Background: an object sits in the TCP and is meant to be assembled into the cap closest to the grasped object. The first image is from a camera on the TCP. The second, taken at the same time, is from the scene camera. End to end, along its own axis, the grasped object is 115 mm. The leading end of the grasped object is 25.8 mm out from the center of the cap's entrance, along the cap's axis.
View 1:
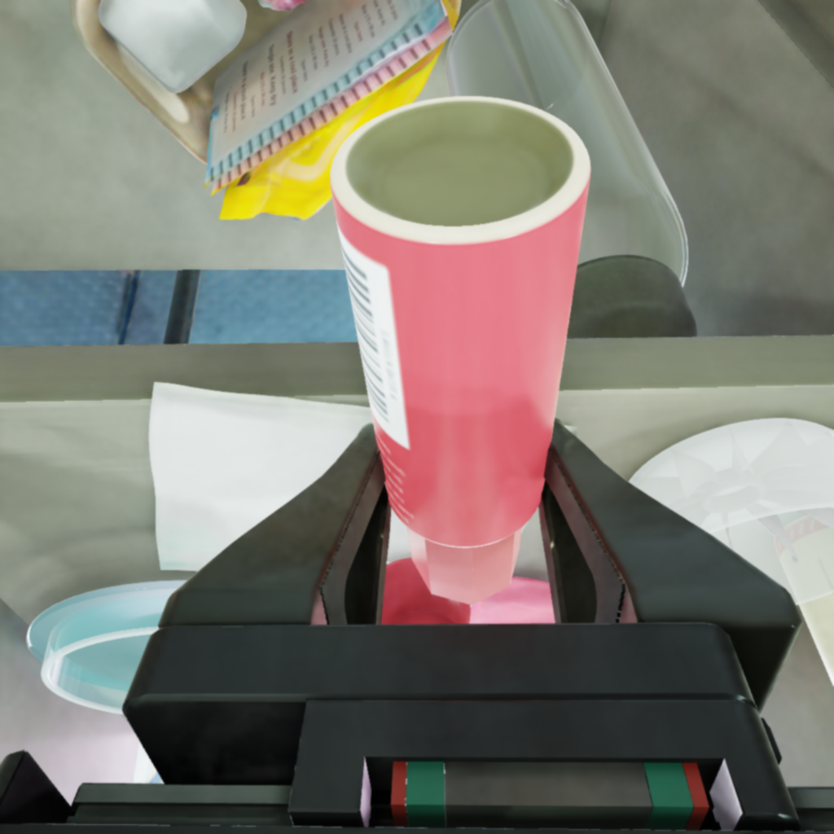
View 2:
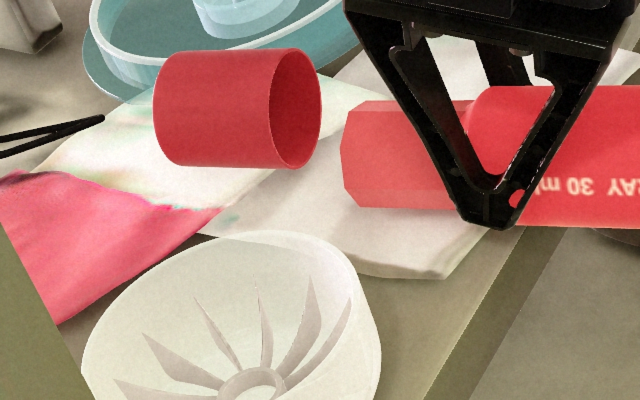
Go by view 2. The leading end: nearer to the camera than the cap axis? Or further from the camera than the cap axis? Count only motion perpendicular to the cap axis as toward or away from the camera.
Nearer

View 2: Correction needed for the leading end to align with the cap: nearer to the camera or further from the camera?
Further

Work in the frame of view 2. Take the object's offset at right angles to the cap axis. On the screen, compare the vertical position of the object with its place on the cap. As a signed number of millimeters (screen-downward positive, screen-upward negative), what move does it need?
-12.1 mm

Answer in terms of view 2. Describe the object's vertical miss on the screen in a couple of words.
Too far down

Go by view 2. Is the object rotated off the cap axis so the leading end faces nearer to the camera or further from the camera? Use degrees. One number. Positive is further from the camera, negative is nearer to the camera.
1

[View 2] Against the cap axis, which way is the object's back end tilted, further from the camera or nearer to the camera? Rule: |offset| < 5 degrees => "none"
none

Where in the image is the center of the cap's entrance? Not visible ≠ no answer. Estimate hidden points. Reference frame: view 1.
(412, 609)

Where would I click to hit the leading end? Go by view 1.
(465, 554)

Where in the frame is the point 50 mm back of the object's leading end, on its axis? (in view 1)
(463, 441)

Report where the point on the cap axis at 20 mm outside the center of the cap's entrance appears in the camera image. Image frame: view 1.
(406, 579)

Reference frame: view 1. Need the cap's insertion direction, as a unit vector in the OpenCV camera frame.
[0.08, 0.63, 0.77]

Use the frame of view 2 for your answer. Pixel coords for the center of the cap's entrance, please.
(295, 108)

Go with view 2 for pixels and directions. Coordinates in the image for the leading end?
(362, 153)

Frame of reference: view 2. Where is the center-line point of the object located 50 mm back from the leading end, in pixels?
(540, 155)

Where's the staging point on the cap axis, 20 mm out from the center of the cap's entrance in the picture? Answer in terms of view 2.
(361, 108)

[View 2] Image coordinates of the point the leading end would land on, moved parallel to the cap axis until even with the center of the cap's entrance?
(276, 152)

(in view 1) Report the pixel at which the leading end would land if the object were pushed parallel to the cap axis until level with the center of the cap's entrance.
(467, 596)

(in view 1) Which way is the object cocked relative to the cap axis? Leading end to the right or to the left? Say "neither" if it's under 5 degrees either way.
neither

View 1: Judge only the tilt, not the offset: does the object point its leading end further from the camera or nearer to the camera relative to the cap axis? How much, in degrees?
0 degrees
